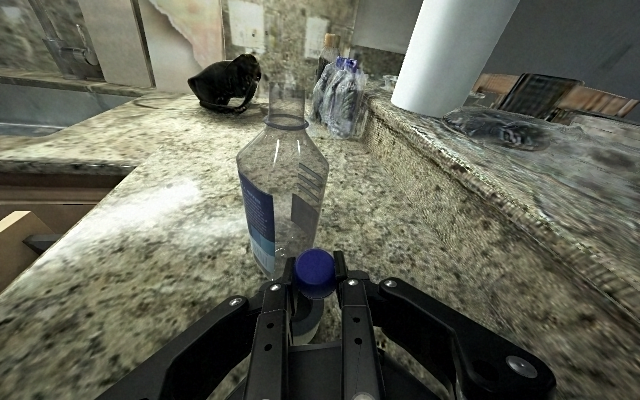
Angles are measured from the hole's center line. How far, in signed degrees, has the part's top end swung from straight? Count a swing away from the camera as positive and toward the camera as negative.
-8°

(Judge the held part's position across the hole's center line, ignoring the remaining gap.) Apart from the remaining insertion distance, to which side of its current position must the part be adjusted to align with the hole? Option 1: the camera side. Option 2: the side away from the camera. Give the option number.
1

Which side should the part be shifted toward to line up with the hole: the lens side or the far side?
the lens side

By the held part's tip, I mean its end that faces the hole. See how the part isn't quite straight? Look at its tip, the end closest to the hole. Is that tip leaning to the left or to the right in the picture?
Right

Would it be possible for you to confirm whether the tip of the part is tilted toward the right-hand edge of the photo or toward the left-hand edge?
It is tilted toward the right-hand edge.

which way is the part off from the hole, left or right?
right

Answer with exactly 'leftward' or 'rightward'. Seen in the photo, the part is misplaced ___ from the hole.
rightward

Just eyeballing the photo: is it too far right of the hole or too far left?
It's too far right.
